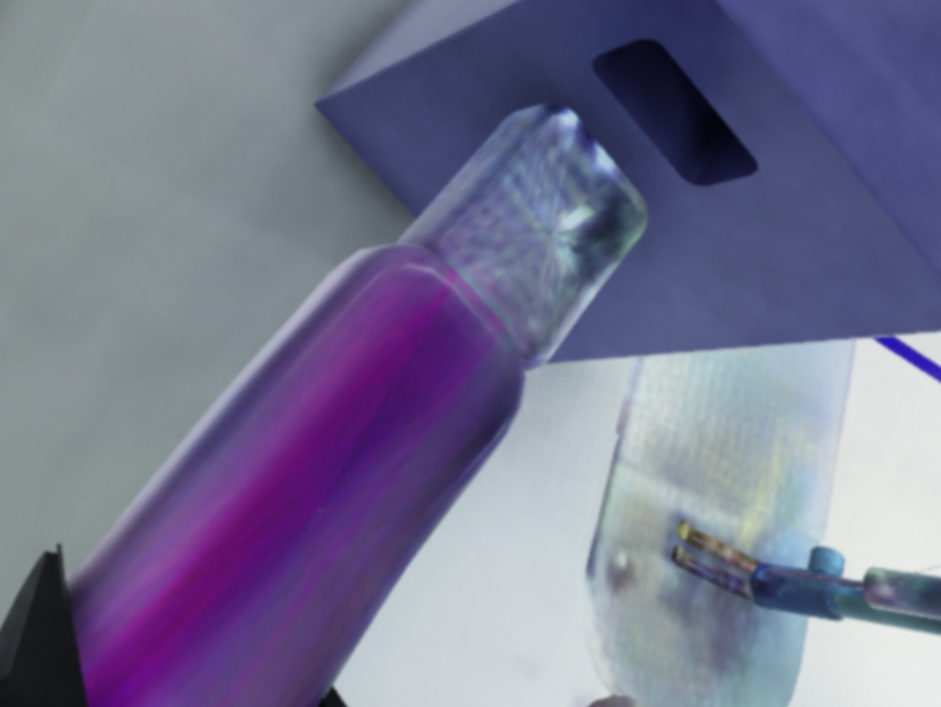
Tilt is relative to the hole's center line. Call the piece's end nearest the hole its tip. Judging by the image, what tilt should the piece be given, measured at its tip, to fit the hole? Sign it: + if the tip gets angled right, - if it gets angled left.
-2°
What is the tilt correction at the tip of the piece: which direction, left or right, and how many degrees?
Left, 2°
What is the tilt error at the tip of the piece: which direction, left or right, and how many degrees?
Right, 2°
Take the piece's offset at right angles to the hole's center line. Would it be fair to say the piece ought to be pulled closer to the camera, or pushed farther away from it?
pulled
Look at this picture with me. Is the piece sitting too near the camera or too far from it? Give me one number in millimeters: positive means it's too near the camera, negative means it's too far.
-9 mm
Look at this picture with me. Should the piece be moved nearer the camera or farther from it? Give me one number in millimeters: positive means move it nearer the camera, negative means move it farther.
+9 mm
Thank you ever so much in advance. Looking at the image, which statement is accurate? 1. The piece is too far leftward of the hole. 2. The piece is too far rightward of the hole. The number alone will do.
1
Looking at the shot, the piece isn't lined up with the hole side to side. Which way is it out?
Left
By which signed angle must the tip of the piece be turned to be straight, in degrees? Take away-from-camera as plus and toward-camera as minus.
+3°
